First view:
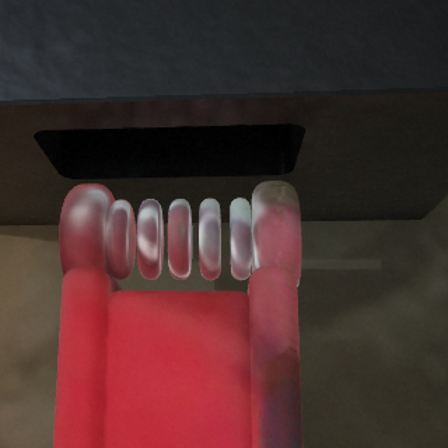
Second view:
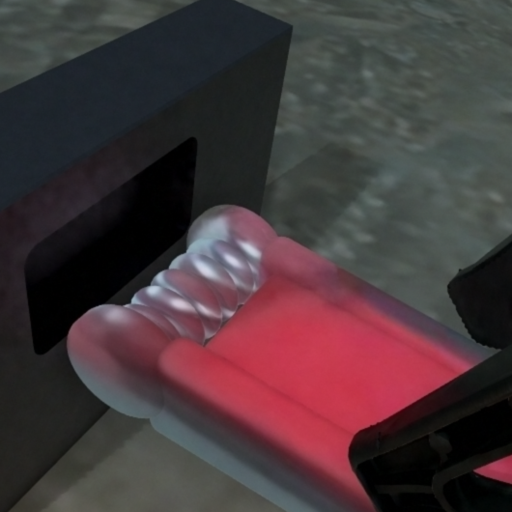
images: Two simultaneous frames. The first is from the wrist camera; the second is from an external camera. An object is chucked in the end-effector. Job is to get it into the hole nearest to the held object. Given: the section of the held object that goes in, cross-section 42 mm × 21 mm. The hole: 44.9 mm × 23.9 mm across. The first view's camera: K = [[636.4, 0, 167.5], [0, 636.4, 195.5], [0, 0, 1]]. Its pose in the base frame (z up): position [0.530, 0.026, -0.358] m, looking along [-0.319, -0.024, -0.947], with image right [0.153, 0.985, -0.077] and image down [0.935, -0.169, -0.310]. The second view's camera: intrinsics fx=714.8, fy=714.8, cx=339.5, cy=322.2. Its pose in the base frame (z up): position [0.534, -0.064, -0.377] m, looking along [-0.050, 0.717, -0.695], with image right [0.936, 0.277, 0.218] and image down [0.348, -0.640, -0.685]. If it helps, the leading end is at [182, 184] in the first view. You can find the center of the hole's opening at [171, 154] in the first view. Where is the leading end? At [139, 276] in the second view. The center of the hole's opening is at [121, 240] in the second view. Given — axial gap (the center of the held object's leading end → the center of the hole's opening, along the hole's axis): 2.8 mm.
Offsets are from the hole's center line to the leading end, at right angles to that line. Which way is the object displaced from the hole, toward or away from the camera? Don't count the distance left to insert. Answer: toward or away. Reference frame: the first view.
away
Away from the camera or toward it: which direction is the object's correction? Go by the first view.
Toward the camera.
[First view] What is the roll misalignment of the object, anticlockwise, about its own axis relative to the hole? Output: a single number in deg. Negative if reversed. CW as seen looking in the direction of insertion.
1
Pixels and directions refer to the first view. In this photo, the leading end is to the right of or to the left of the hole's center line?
Right
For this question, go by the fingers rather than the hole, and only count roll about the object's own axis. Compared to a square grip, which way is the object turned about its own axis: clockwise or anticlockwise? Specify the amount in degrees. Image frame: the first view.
4 degrees anticlockwise
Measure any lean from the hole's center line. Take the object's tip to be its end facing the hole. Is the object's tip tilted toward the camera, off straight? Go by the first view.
Yes.
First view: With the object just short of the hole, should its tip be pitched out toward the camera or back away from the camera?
Back away from the camera
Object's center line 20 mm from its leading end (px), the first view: [181, 290]
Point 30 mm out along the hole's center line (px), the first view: [170, 325]
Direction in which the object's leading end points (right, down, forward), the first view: [0.01, -0.97, 0.26]
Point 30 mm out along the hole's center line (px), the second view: [269, 315]
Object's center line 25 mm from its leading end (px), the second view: [253, 343]
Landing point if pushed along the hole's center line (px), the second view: [126, 270]
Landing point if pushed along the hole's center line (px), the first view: [182, 170]
